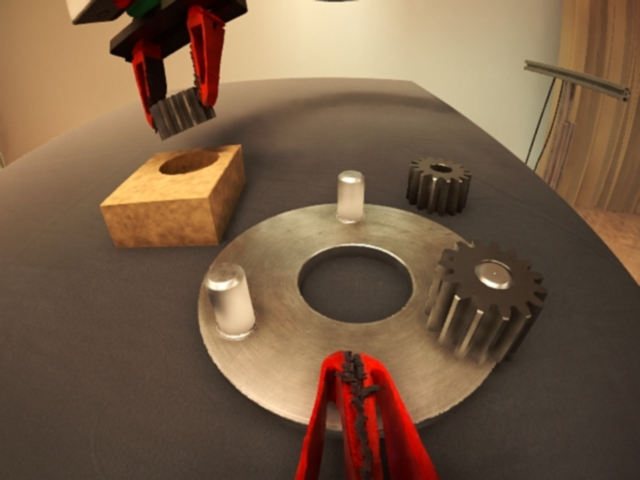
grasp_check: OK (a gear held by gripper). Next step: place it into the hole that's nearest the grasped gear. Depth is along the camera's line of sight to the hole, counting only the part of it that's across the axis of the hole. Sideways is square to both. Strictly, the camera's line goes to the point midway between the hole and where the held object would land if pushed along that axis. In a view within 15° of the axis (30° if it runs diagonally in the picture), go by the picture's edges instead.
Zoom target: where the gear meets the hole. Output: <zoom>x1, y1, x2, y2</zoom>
<zoom>100, 40, 250, 190</zoom>
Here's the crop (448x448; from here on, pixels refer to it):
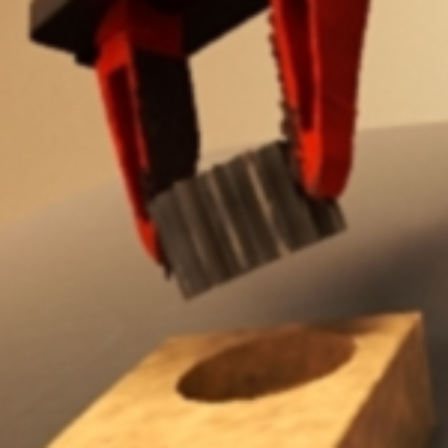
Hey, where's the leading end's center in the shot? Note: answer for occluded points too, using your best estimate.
x=266, y=264
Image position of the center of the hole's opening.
x=265, y=364
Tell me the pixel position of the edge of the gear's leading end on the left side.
x=185, y=301
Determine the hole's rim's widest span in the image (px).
187 px
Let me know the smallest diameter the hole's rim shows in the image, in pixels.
57 px
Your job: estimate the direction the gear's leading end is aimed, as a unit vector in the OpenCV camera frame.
[0.29, 0.84, 0.46]
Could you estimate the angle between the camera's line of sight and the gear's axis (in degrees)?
90 degrees
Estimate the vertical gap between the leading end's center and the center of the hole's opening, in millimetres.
20.2 mm
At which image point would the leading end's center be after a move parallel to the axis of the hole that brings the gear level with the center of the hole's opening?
x=279, y=342
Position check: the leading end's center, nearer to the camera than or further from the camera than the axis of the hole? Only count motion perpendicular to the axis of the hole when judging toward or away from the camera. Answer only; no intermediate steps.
Further
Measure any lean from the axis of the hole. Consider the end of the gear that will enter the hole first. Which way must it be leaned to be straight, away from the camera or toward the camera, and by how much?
Away from the camera, 12°
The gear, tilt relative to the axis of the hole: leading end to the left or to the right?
Right
